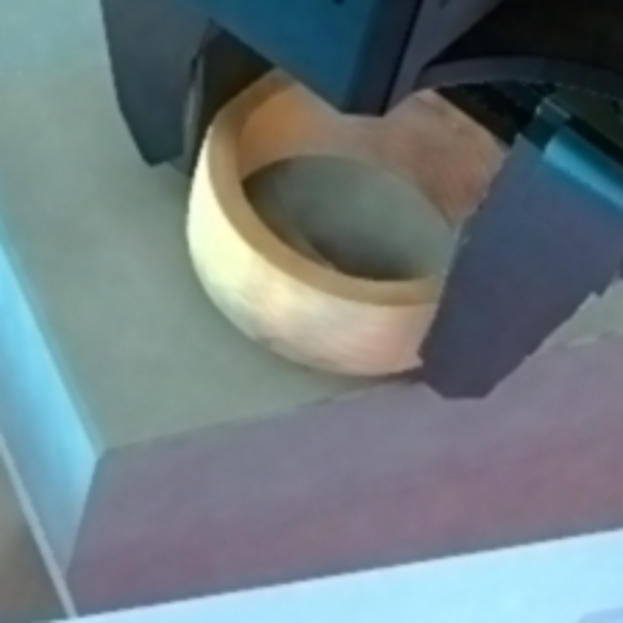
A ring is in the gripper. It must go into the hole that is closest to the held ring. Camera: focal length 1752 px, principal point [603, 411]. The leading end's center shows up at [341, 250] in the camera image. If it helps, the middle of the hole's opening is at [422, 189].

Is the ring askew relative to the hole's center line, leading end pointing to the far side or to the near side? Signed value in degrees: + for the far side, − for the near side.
2.5
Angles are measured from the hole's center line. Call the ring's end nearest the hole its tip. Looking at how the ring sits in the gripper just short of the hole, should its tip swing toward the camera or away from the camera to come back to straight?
Its tip should swing 2.5° toward the camera.
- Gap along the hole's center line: 1.6 mm
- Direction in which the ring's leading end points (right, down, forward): [-0.33, 0.54, 0.77]
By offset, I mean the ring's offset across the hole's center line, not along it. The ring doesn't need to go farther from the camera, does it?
Yes, it does.
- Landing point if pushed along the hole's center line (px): [338, 257]
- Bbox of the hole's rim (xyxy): [274, 81, 563, 308]
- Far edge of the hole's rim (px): [458, 97]
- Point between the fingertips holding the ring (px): [344, 243]
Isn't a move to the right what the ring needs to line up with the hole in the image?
Yes
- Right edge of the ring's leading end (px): [483, 307]
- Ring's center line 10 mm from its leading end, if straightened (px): [361, 199]
